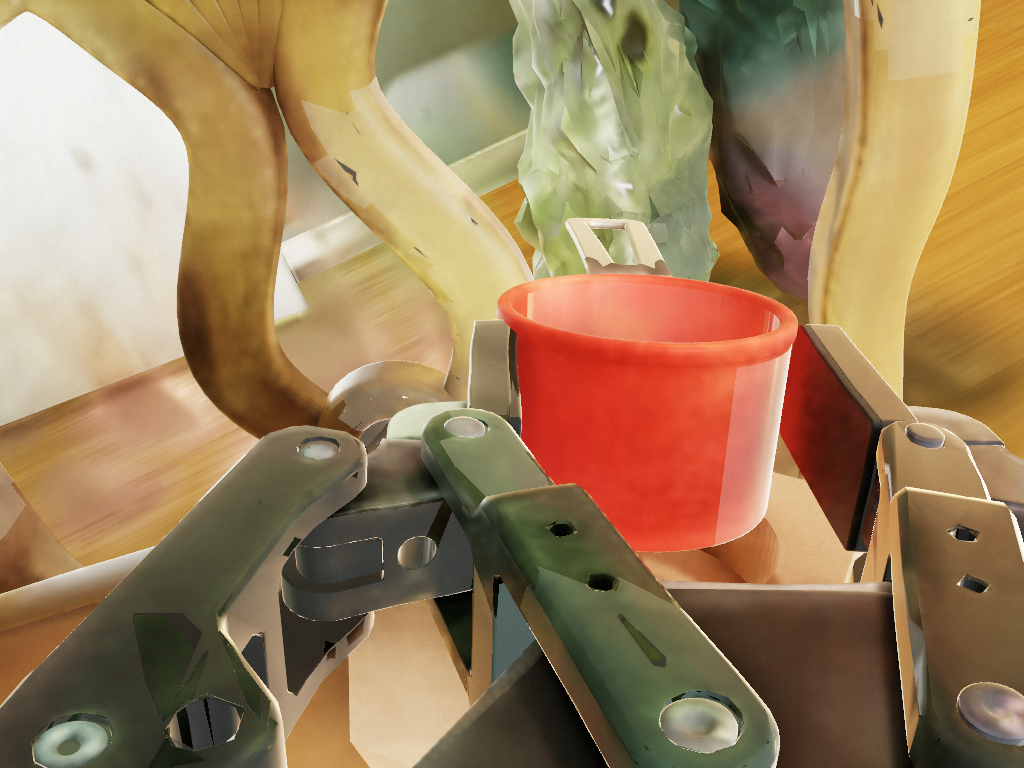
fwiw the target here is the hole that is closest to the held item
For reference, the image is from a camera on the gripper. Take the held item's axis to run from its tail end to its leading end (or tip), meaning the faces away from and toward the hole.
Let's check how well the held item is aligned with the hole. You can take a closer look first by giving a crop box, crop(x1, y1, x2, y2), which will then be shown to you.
crop(230, 150, 740, 660)
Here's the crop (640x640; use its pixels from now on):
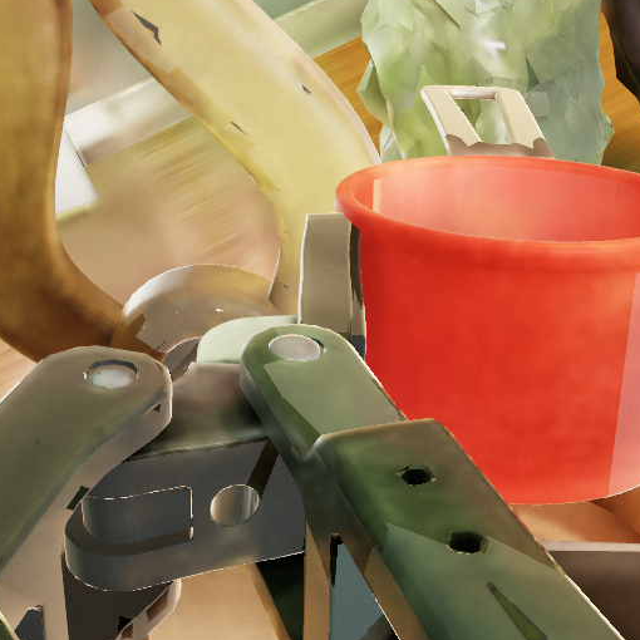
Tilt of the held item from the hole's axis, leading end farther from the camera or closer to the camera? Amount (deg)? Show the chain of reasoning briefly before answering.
Leading end at (502, 427)
30 mm back along its center line: (517, 232)
If it were straight, that would be at (524, 238)
The difference has a component of 6.0 px farther from the camera
At about 2.47 px/mm, that's 6.0 / 2.47 = 2.4 mm
Its tail end leans asin(2.4 / 30) = 5° that way, so its leading end points closer to the camera
Answer: 5° closer
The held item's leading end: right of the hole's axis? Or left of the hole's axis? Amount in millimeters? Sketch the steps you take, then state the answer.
Leading end at (502, 427), hole at (514, 474)
Gap along the axis ≈ 6.2 mm
Pushed straight in, it lands at (498, 464)
Its miss has a component of 16.6 px left
Scale that way ≈ 6.79 px/mm
Offset = 16.6 / 6.79 = 2.4 mm
Answer: 2.4 mm left
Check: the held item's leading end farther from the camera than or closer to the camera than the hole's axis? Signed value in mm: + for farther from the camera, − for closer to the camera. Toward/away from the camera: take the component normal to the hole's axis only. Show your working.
Leading end at (502, 427), hole at (514, 474)
Gap along the axis ≈ 6.2 mm
Pushed straight in, it lands at (498, 464)
Its miss has a component of 7.7 px farther from the camera
Scale that way ≈ 3.46 px/mm
Offset = 7.7 / 3.46 = 2.2 mm
Answer: 2.2
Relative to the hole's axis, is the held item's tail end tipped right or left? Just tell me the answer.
left
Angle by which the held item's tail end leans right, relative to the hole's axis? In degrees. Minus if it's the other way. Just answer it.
-2
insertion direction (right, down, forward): [-0.05, 0.92, 0.40]
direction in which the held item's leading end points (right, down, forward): [-0.03, 0.95, 0.32]
